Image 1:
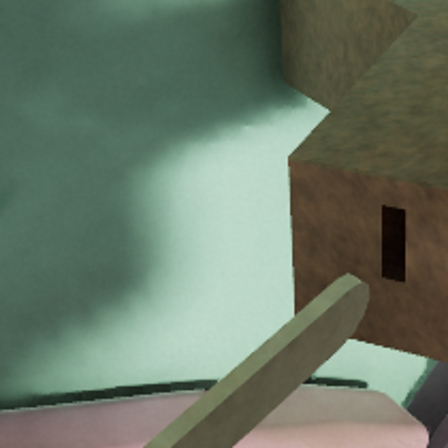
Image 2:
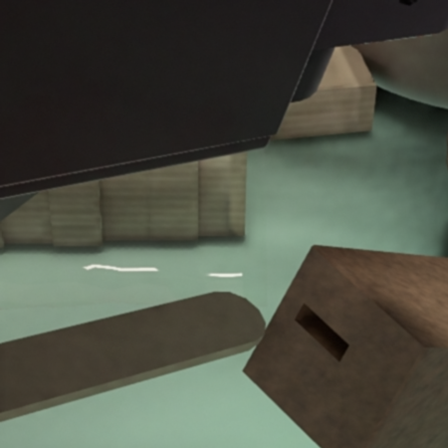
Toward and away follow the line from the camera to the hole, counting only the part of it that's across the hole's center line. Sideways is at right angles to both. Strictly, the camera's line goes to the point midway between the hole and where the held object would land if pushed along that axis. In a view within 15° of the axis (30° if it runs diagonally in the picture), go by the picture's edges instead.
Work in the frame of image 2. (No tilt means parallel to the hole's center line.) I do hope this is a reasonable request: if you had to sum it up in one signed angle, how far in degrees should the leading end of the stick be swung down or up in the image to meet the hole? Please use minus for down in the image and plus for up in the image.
-12°

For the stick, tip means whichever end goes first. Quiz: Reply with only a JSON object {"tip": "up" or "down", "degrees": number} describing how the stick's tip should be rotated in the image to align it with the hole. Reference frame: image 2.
{"tip": "down", "degrees": 12}

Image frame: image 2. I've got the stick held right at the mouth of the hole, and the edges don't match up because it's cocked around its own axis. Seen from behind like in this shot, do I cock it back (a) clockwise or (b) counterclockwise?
b

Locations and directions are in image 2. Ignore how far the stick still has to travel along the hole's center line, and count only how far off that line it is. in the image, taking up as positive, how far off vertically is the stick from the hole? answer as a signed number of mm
+2.3 mm

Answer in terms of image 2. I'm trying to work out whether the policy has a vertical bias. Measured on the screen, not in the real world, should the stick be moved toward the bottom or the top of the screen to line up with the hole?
Bottom

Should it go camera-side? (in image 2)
Yes.

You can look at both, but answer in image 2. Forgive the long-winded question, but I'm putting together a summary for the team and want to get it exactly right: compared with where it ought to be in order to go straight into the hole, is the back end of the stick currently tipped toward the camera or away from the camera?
Away

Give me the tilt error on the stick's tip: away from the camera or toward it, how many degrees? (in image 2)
Toward the camera, 5°
